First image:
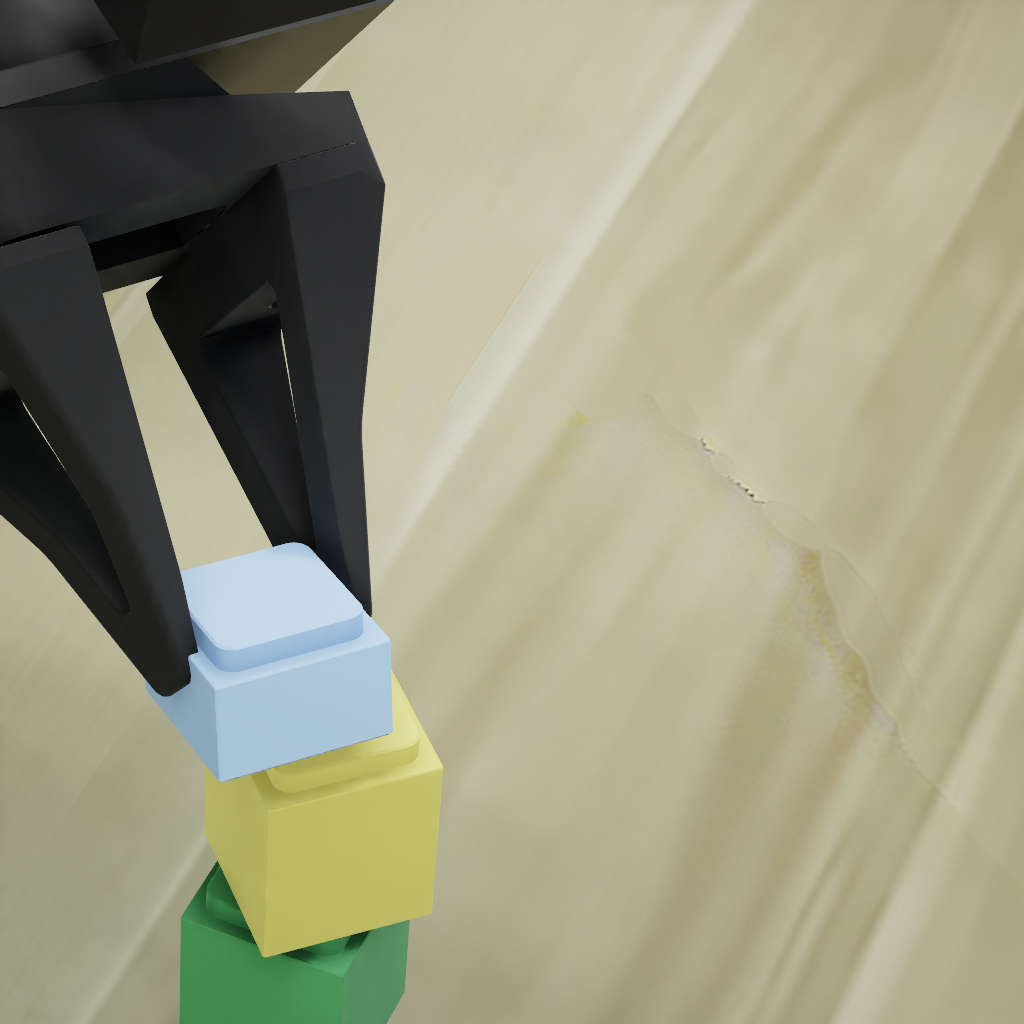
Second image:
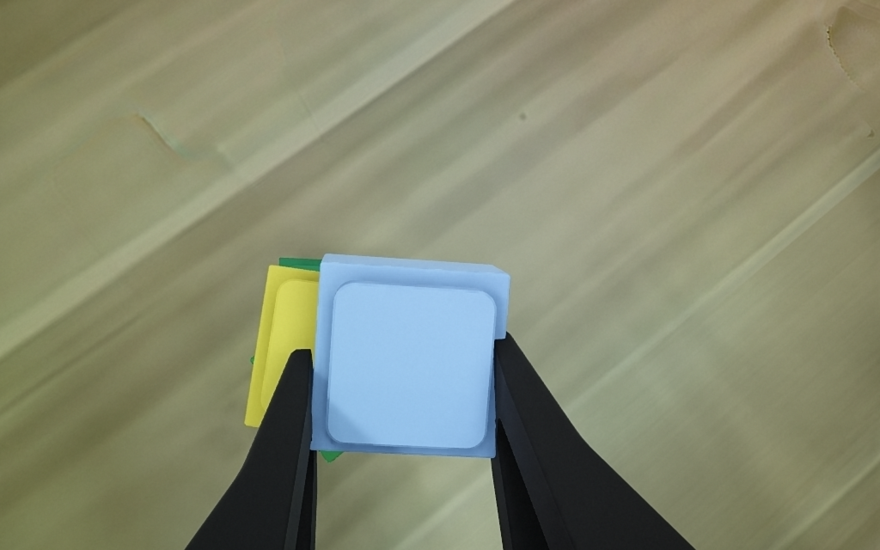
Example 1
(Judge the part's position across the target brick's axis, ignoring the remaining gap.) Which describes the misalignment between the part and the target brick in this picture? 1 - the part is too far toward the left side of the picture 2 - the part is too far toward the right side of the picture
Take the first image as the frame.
1

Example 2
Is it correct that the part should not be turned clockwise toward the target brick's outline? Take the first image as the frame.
No

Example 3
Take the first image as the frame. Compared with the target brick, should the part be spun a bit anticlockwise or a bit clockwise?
clockwise

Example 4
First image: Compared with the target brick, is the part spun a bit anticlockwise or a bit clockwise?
anticlockwise

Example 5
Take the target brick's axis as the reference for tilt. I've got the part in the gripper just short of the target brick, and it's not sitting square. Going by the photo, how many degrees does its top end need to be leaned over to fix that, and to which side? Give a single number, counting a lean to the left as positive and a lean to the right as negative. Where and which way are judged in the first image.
-4°

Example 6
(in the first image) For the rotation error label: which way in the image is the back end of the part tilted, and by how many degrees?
Left, 4°

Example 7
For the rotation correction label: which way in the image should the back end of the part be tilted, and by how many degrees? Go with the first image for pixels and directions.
Right, 4°

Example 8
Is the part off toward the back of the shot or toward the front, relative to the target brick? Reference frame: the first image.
Toward the front

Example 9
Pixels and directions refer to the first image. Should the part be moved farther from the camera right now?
Yes

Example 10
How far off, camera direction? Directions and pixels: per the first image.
8 mm too close to the camera.

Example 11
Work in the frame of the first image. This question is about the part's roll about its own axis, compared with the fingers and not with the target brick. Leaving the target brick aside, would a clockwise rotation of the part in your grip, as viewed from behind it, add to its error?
Yes

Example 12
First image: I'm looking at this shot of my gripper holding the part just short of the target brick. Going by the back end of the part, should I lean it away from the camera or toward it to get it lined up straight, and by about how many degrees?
Toward the camera, 12°
